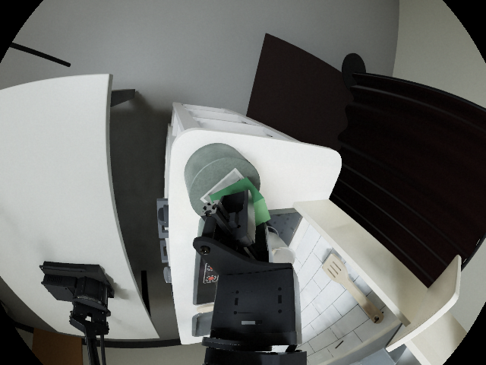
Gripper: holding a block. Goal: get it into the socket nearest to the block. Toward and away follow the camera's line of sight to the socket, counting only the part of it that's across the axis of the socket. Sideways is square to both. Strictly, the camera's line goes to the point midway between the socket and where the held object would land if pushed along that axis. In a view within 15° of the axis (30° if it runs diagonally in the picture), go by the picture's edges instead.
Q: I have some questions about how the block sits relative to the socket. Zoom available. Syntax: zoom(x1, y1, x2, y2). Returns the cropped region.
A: zoom(180, 140, 280, 240)
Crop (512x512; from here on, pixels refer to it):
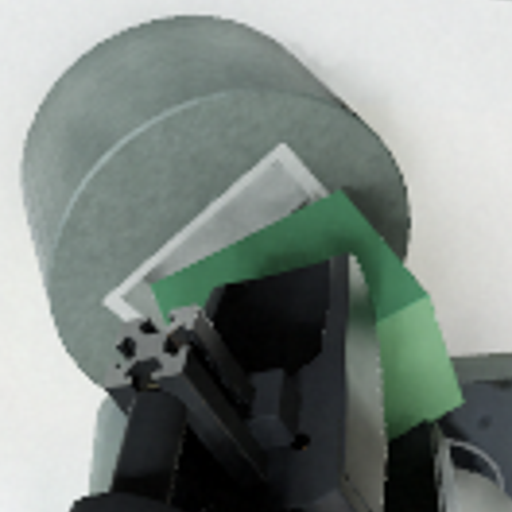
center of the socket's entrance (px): (239, 269)
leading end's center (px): (269, 288)
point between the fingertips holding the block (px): (340, 351)
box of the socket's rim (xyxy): [119, 159, 352, 368]
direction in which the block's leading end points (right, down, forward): [-0.36, -0.46, 0.81]
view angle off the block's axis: 38°
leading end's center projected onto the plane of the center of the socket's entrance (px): (252, 260)
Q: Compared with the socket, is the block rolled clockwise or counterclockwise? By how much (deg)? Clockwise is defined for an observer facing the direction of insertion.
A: clockwise, 17°
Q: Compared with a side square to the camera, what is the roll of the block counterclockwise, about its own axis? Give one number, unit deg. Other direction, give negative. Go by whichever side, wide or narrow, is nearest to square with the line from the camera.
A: -5
